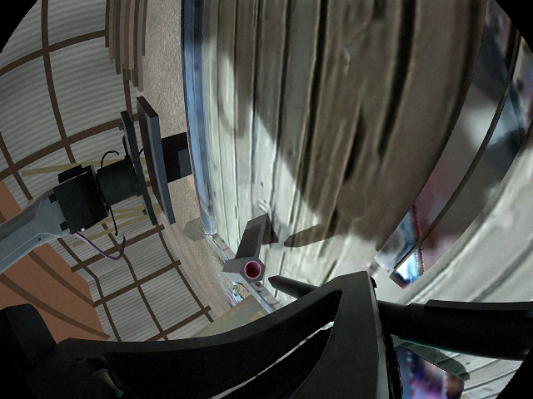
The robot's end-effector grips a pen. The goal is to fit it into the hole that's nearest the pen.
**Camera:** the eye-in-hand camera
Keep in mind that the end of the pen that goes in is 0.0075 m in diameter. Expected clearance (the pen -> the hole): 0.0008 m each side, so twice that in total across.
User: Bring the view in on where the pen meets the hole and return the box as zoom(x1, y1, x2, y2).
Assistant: zoom(240, 220, 340, 320)
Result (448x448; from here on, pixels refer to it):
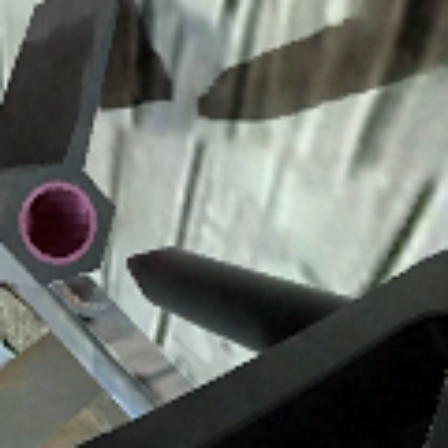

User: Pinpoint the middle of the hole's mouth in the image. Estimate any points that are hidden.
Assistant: x=58, y=222

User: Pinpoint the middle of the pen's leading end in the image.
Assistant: x=128, y=261

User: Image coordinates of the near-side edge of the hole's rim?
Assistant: x=25, y=220

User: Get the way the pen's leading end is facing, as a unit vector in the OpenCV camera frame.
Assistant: [-0.33, 0.21, 0.92]

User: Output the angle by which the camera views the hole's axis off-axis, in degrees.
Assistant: 24.8°

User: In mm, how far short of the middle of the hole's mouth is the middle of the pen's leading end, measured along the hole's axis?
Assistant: 1 mm

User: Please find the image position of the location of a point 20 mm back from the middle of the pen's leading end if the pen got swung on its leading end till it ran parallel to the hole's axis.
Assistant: x=215, y=266

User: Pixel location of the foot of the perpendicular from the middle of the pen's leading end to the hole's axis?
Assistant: x=62, y=222

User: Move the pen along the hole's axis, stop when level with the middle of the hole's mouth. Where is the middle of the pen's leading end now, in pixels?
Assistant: x=124, y=261

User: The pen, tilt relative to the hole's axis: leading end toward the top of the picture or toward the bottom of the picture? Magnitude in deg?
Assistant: up, 6.3°

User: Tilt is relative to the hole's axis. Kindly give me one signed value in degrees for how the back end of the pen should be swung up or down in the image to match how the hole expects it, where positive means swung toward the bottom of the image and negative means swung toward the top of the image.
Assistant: -6.3°

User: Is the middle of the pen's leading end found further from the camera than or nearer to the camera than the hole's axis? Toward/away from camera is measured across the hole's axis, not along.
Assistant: further

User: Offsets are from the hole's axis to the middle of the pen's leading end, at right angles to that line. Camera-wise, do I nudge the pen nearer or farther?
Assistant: nearer

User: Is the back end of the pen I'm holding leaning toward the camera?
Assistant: Yes.

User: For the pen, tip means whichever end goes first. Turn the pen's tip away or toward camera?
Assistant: toward

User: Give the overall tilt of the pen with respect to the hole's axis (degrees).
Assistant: 10.8°
